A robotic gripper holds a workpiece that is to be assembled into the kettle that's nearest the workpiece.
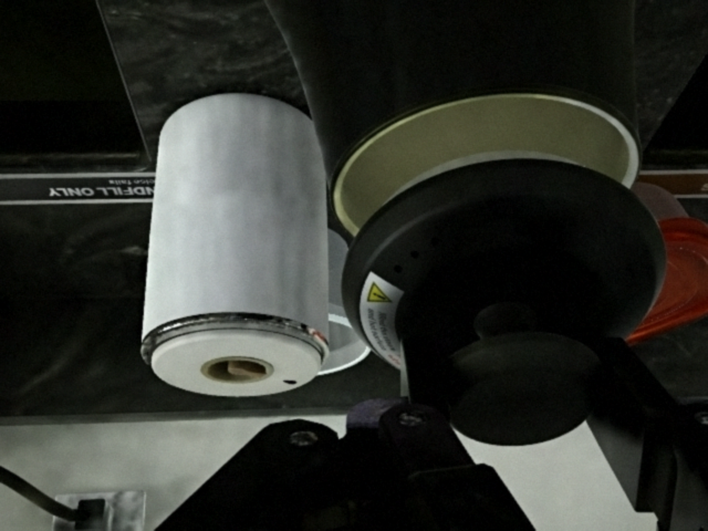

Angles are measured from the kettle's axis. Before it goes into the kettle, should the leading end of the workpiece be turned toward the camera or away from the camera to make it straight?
toward

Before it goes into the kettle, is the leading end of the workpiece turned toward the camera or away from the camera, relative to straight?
away

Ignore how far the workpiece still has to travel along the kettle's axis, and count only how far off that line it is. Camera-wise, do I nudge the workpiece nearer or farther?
nearer

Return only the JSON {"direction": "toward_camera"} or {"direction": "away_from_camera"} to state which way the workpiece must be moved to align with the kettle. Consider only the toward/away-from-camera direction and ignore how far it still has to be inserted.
{"direction": "toward_camera"}
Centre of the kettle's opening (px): (482, 194)
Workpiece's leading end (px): (493, 255)
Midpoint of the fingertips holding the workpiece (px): (510, 372)
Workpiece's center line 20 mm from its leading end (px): (503, 313)
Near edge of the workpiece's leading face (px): (477, 151)
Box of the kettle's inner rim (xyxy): [340, 99, 630, 260]
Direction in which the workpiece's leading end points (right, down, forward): [0.01, -0.72, 0.70]
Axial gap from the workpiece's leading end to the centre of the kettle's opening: 16 mm
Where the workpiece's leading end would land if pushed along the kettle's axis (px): (486, 204)
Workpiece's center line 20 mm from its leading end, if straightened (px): (504, 325)
